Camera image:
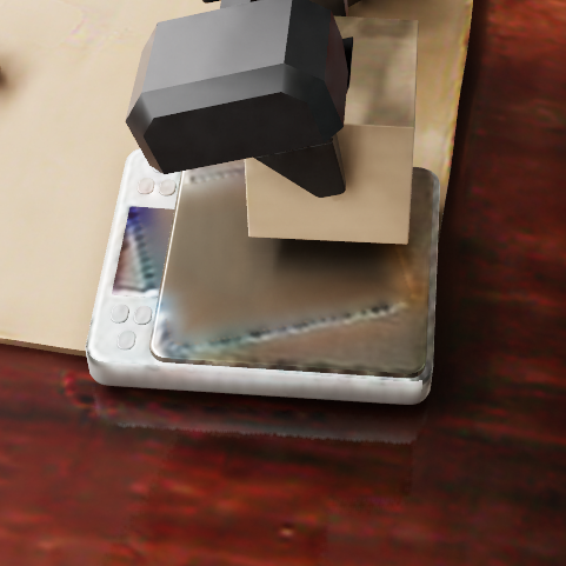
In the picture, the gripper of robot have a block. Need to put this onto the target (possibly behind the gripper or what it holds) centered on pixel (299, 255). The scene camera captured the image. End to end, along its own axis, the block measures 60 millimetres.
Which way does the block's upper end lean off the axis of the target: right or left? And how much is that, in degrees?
Left, 1°
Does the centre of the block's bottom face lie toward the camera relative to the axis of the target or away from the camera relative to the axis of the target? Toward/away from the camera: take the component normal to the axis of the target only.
Away
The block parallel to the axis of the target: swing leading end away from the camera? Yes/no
Yes
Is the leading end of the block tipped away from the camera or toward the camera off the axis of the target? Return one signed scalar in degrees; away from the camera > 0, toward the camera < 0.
-4
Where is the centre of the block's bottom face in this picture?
(333, 185)
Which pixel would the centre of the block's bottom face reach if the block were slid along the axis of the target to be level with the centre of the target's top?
(332, 202)
